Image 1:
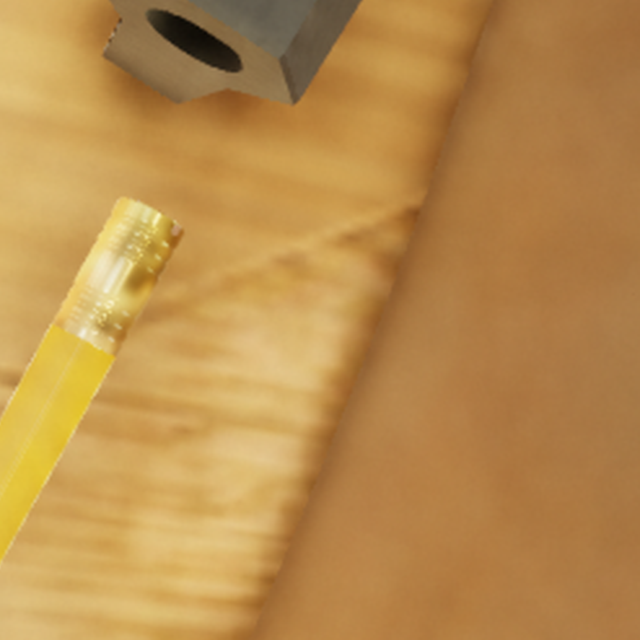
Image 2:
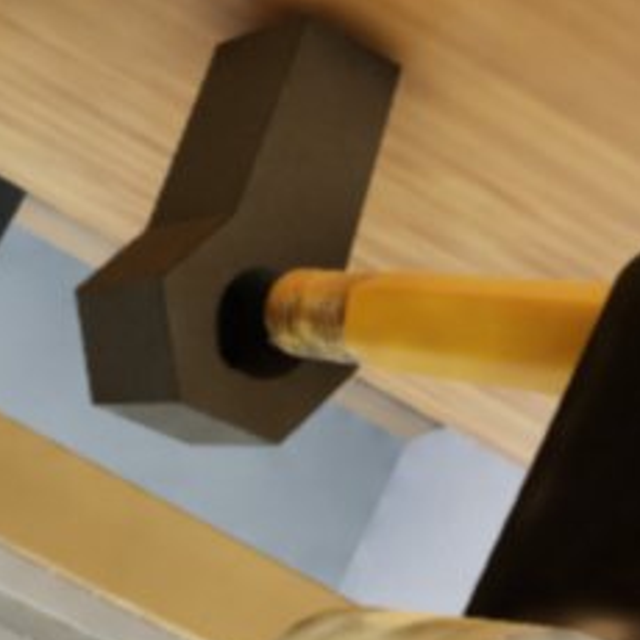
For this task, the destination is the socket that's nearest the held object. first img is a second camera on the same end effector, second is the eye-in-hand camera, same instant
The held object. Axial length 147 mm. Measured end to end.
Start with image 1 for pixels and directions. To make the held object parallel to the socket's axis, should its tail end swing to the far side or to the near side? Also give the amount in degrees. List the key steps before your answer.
If it were straight, the held object would be seen about 86° from end-on
It's seen about 80° from end-on
Its tail end leans 86 - 80 = 6° to the near side, so its leading end points to the far side
=> 6° to the far side

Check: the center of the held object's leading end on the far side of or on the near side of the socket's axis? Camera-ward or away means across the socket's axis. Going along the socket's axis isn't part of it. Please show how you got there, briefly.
Image 1: leading end at [153, 216], socket at [195, 42]
Image 2: leading end at [301, 313], socket at [263, 324]
Let g be the gap along the axis, d the offset away from image 1's camera, and s the offset to the right in image 1
s ≈ 4.9 mm
In image 1 it looks 14.2 mm out along the axis: 0.97 g + 0.23 d - 0.01 s = 14.2
In image 2 it looks -0.6 mm across the axis (down is positive): -0.95 d - 0.31 s = -0.6
Solving: g = 14.9 mm, d = -1.0 mm
=> Near side
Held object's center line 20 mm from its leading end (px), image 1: [52, 400]
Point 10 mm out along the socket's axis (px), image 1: [136, 144]
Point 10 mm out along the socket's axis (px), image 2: [321, 319]
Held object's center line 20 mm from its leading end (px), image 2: [428, 326]
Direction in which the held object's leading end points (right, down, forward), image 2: [-0.51, -0.07, 0.86]
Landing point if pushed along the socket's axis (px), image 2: [216, 322]
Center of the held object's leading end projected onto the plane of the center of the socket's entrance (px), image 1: [242, 67]

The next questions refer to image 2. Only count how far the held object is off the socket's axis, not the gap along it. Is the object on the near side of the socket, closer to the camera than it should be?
Yes
